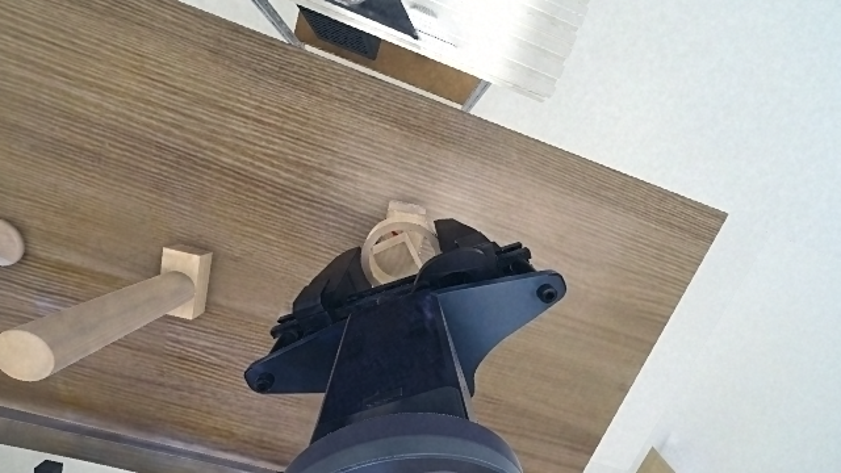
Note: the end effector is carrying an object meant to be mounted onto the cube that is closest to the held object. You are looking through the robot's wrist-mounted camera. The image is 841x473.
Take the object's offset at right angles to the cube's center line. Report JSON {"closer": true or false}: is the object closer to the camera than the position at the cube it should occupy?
{"closer": true}

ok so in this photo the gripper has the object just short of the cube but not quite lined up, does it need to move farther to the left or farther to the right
farther to the left

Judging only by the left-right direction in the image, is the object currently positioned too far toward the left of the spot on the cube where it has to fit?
No
